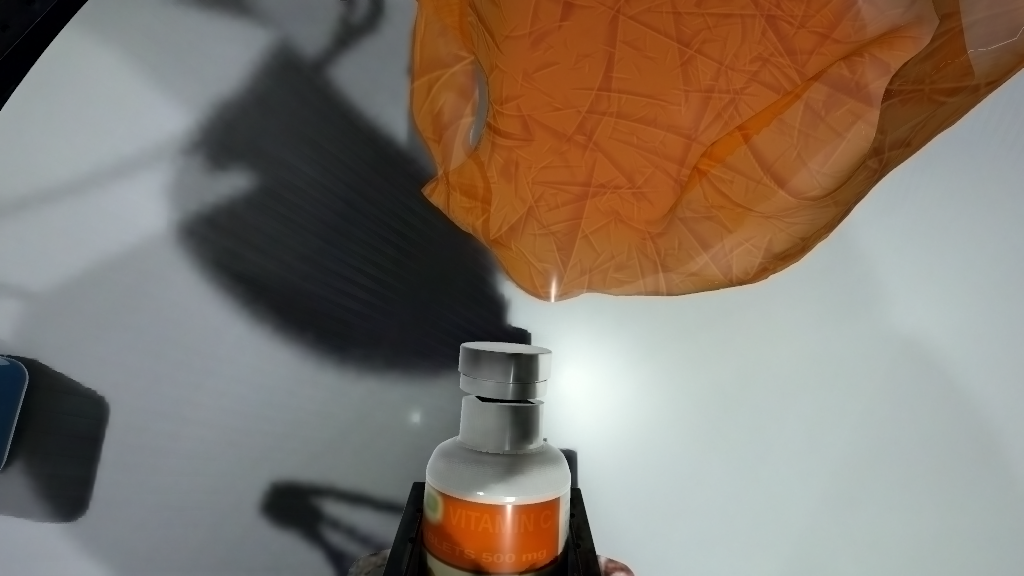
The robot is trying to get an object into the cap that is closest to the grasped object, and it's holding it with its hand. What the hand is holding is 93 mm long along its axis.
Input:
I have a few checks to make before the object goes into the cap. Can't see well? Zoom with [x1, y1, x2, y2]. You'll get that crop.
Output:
[350, 296, 630, 576]
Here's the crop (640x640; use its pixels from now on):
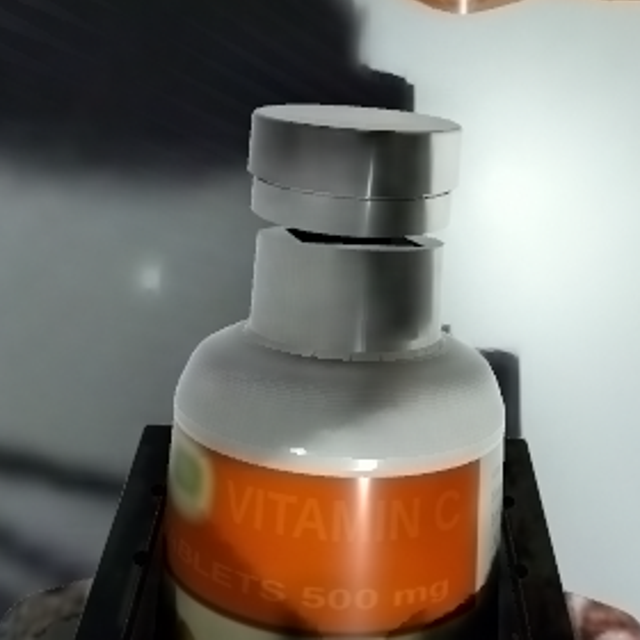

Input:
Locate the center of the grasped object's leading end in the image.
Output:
(351, 236)

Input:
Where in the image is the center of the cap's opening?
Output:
(351, 210)

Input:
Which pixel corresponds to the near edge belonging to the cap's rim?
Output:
(349, 235)

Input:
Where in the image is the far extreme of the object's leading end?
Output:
(351, 227)

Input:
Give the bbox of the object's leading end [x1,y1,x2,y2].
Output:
[258, 225, 444, 250]

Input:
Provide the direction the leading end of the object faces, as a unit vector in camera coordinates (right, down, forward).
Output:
[0.06, -0.98, 0.20]

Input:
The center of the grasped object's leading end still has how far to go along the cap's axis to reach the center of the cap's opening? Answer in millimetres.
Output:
2.7 mm

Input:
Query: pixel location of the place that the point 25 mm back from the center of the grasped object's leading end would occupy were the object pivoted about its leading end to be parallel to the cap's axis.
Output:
(339, 382)

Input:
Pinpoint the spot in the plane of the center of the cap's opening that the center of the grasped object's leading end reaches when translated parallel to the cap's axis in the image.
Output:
(352, 221)

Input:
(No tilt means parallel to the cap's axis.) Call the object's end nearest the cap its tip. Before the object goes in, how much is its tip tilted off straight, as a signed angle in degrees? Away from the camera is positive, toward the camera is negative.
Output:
+8°

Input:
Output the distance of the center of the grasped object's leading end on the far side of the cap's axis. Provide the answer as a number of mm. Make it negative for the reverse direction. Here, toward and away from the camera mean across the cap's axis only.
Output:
-8.2

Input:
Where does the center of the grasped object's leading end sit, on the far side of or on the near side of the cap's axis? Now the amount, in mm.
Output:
8.2 mm to the near side

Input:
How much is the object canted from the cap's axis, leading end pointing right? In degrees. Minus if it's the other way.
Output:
-1

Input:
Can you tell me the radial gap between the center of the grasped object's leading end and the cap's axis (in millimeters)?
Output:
8.3
